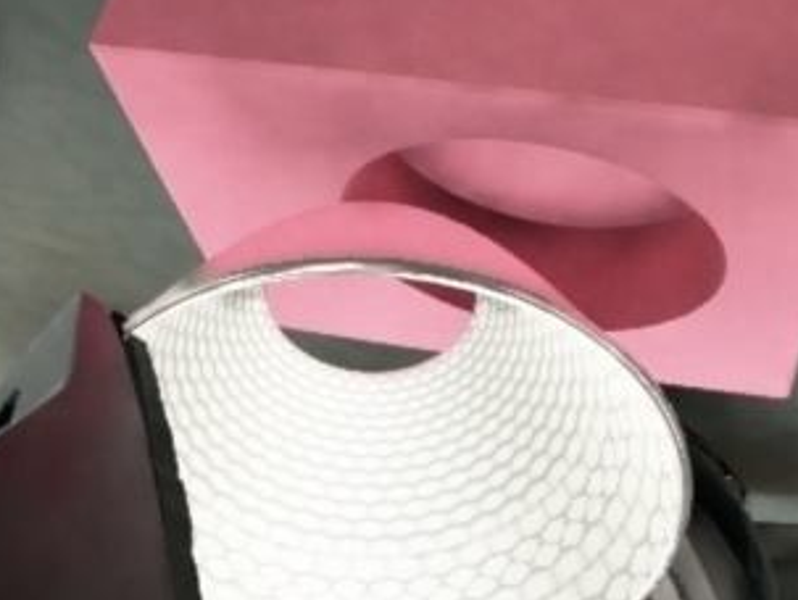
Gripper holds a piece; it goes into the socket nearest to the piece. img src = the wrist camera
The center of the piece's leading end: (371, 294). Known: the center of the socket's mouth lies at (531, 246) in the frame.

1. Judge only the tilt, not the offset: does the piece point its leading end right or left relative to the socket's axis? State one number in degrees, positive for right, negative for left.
-9
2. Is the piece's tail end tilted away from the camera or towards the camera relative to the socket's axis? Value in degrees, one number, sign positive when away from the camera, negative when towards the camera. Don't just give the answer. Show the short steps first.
If it were straight, the piece would be seen about 67° from end-on
It's seen about 39° from end-on
Its tail end leans 67 - 39 = 28° towards the camera, so its leading end points away from the camera
Final answer: -28
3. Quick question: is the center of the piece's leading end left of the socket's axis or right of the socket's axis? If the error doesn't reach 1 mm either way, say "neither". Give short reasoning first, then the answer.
Leading end at (371, 294), socket at (531, 246)
Gap along the axis ≈ 12.4 mm
Pushed straight in, it lands at (392, 214)
Its miss has a component of 143.2 px left
Scale that way ≈ 7.3 px/mm
Offset = 143.2 / 7.3 = 19.6 mm
Final answer: Left
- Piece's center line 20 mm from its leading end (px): (366, 396)
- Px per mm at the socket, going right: 7.3
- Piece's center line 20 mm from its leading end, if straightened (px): (334, 433)
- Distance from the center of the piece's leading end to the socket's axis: 19.6 mm
